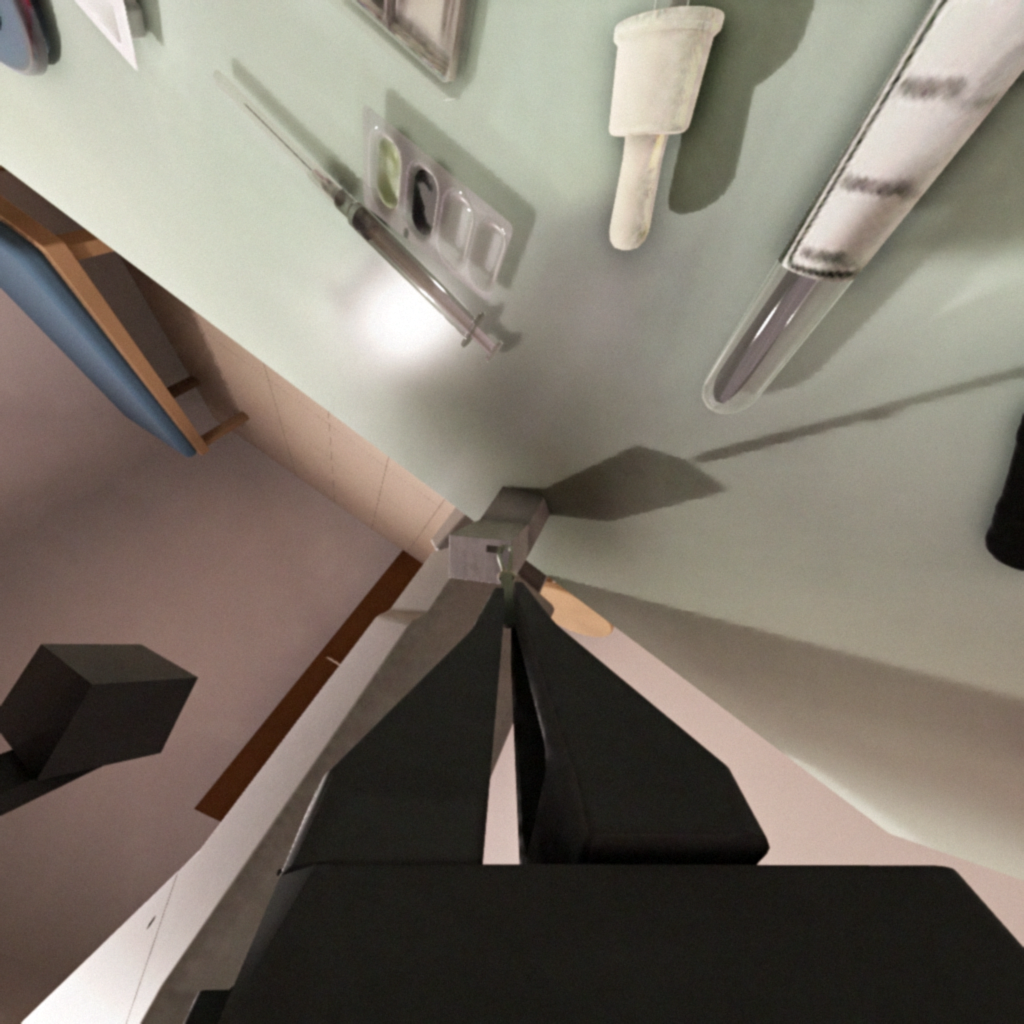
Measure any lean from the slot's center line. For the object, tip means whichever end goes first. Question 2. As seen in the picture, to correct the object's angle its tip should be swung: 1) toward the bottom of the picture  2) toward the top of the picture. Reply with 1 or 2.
1
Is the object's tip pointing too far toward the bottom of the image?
No
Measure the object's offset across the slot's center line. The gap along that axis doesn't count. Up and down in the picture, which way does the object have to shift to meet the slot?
Down
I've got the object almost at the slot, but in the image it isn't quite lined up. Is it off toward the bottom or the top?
top
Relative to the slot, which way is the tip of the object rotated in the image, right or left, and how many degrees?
Left, 15 degrees
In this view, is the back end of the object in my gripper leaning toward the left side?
No
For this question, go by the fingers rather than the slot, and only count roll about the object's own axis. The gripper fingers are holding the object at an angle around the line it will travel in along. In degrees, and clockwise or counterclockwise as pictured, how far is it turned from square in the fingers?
8 degrees, counterclockwise
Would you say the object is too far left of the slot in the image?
No
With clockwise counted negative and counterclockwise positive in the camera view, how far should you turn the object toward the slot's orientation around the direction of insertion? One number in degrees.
-6°
